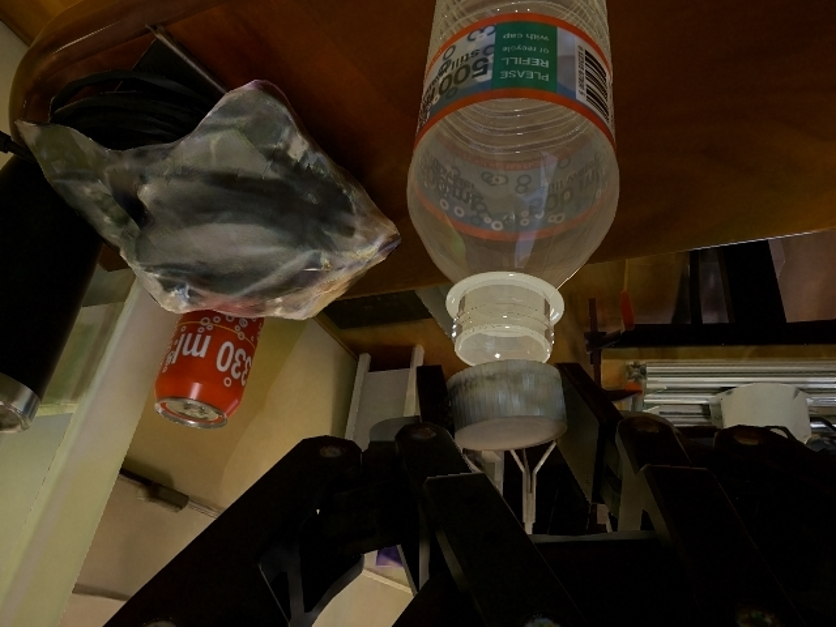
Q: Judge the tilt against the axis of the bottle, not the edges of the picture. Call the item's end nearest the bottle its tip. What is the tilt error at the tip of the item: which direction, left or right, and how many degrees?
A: Left, 10°
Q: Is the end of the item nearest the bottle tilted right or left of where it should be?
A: left
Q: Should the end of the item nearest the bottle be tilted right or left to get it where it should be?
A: right
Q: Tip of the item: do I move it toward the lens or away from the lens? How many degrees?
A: Away from the lens, 3°
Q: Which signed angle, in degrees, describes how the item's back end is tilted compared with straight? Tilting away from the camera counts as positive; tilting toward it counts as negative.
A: +3°
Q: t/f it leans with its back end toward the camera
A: false
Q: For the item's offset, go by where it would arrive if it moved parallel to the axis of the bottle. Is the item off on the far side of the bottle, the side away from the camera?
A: Yes
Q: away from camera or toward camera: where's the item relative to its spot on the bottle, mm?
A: away from camera, 5 mm
